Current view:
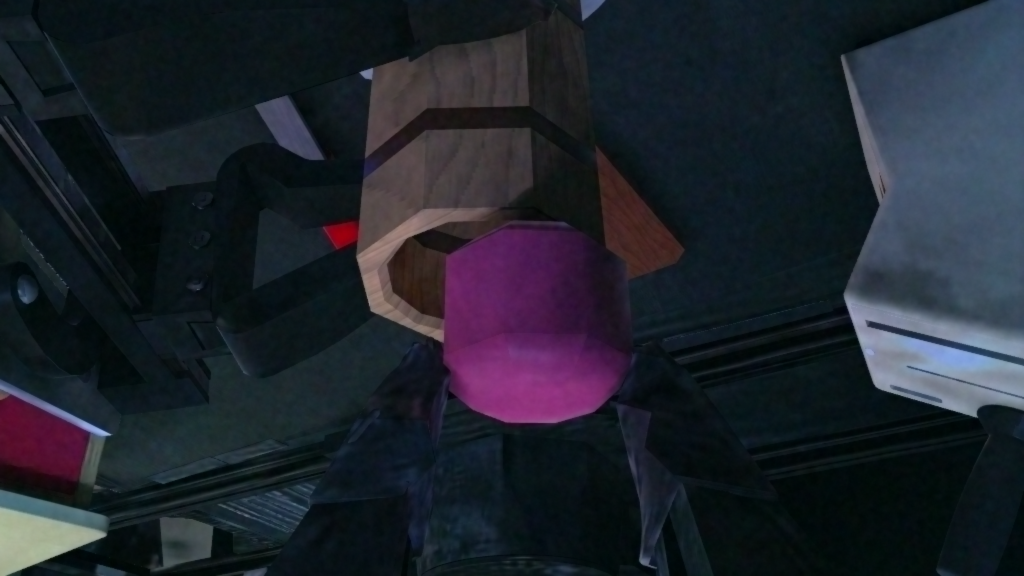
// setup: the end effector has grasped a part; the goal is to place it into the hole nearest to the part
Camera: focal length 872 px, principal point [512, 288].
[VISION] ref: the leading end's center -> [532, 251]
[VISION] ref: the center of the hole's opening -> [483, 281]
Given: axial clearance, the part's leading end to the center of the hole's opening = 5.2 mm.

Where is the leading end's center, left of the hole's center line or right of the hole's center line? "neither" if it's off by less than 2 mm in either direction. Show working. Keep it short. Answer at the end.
Leading end at [532, 251], hole at [483, 281]
Gap along the axis ≈ 5.2 mm
Pushed straight in, it lands at [531, 225]
Its miss has a component of 49.0 px right
Scale that way ≈ 5.94 px/mm
Offset = 49.0 / 5.94 = 8.2 mm
=> Right
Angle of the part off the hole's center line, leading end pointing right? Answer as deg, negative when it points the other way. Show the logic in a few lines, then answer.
Leading end at [532, 251]
20 mm back along its center line: [535, 369]
If it were straight, that would be at [537, 364]
The difference has a component of 1.3 px left
At about 6.87 px/mm, that's 1.3 / 6.87 = 0.2 mm
Its back end leans asin(0.2 / 20) = 1° that way, so its leading end points right
=> 1
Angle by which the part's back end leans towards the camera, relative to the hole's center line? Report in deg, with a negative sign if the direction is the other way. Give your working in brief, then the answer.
If it were straight, the part would be seen about 55° from end-on
It's seen about 60° from end-on
Its back end leans 60 - 55 = 5° away from the camera, so its leading end points towards the camera
=> -5
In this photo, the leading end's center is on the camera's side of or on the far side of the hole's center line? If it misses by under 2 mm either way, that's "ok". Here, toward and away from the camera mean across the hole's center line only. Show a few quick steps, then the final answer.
Leading end at [532, 251], hole at [483, 281]
Gap along the axis ≈ 5.2 mm
Pushed straight in, it lands at [531, 225]
Its miss has a component of 55.3 px towards the camera
Scale that way ≈ 3.4 px/mm
Offset = 55.3 / 3.4 = 16.3 mm
=> Camera's side
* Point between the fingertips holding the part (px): [530, 345]
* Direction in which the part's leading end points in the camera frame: [-0.01, -0.88, 0.47]
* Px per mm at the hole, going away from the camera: 3.1
